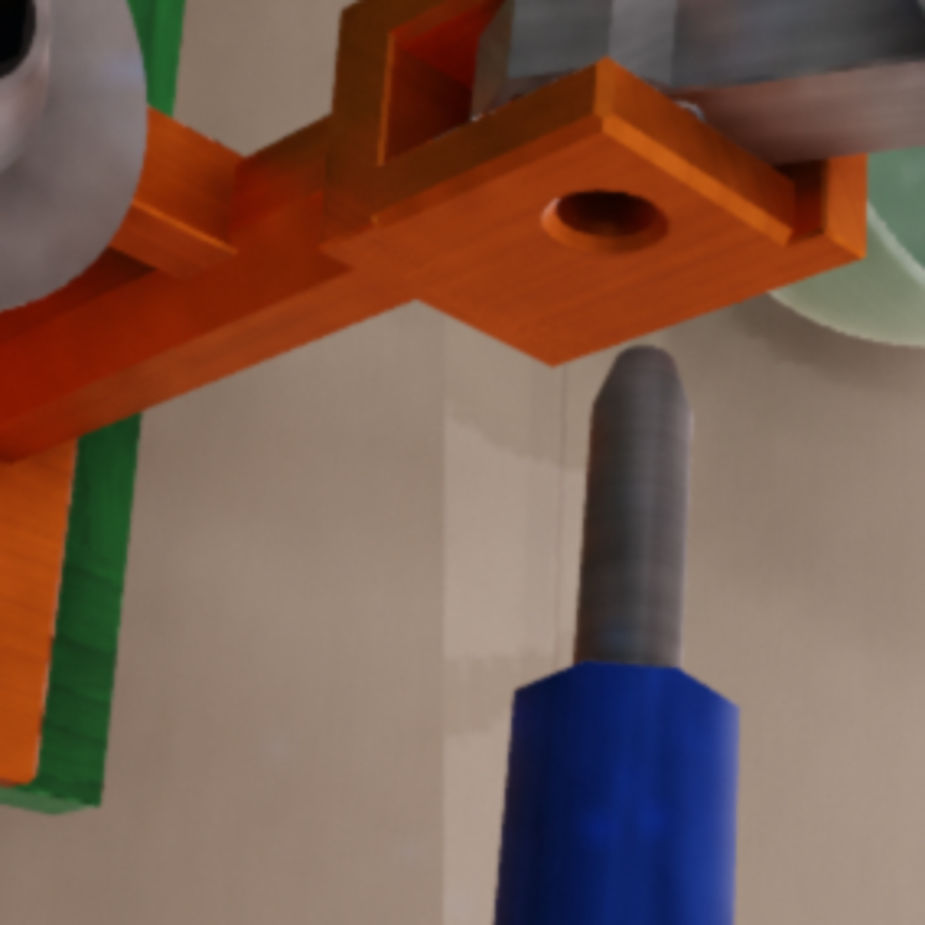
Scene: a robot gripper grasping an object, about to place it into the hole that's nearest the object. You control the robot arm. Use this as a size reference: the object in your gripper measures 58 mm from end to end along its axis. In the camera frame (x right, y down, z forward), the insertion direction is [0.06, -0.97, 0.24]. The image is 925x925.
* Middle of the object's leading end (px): (644, 362)
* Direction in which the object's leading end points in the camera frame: [0.06, -0.87, 0.48]
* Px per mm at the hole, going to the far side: 7.5
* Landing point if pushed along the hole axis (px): (654, 181)
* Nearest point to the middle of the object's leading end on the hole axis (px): (595, 395)
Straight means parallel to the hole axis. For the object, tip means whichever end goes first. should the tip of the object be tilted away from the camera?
no
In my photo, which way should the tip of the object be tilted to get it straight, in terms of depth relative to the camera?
Toward the camera
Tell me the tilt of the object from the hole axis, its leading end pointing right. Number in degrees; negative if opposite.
0
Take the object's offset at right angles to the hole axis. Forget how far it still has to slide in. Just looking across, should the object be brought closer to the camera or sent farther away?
farther away
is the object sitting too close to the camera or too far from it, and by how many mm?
too close to the camera, 5 mm
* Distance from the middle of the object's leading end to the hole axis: 6 mm
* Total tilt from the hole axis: 15 degrees
